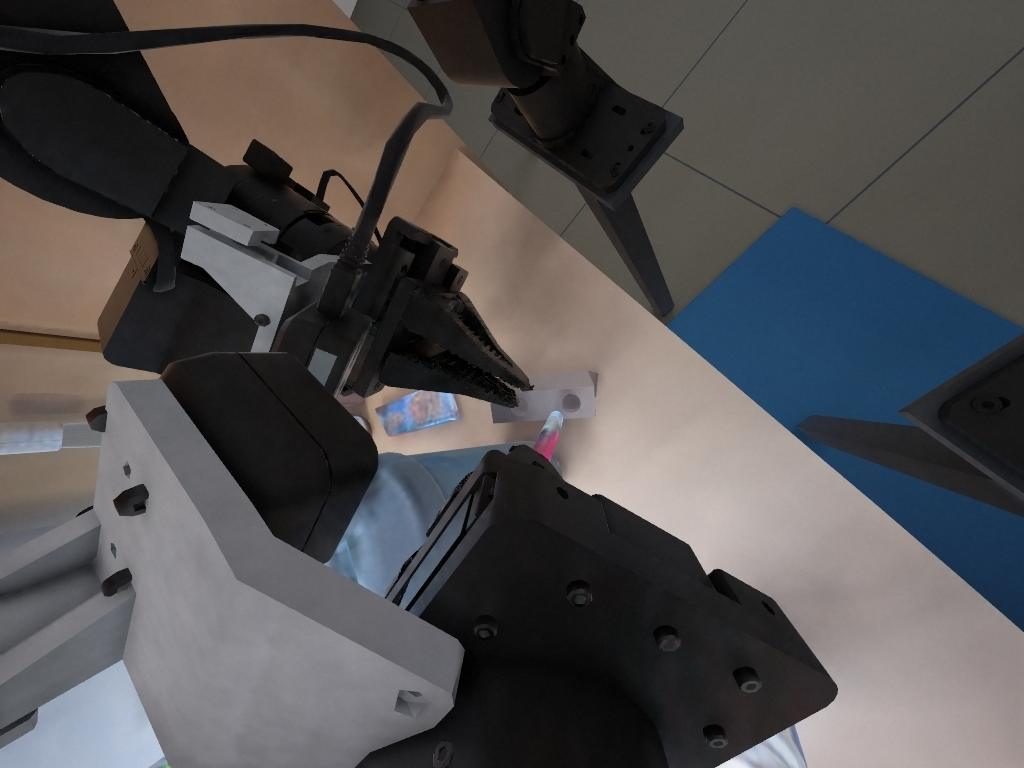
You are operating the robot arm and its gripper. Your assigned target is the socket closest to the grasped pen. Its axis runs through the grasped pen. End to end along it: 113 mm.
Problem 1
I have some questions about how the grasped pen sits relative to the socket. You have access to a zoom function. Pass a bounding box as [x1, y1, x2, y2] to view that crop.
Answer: [500, 360, 600, 460]
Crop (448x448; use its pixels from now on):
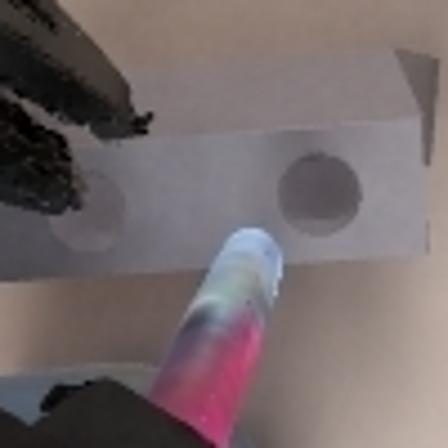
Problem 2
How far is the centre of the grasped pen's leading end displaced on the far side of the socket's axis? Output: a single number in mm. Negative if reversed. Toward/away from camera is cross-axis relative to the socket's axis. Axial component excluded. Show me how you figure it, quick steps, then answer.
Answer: Leading end at (260,240), socket at (319,195)
Gap along the axis ≈ 4.9 mm
Pushed straight in, it lands at (259,229)
Its miss has a component of 25.9 px away from the camera
Scale that way ≈ 5.34 px/mm
Offset = 25.9 / 5.34 = 4.9 mm
Answer: 4.9
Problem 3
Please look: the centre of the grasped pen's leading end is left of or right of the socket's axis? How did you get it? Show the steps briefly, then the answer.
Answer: Leading end at (260,240), socket at (319,195)
Gap along the axis ≈ 4.9 mm
Pushed straight in, it lands at (259,229)
Its miss has a component of 64.2 px left
Scale that way ≈ 5.85 px/mm
Offset = 64.2 / 5.85 = 11.0 mm
Answer: Left
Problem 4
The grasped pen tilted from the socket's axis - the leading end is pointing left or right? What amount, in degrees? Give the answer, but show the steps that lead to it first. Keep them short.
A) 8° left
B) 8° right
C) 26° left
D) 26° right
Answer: Leading end at (260,240)
50 mm back along its center line: (214,351)
If it were straight, that would be at (273,390)
The difference has a component of 52.2 px left
At about 7.32 px/mm, that's 52.2 / 7.32 = 7.1 mm
Its back end leans asin(7.1 / 50) = 8° that way, so its leading end points right
Answer: B
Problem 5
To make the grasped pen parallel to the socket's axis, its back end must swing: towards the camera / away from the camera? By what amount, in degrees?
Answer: 8° away
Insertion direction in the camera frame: [0.10, -0.32, 0.94]
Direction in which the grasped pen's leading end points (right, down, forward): [0.26, -0.21, 0.94]
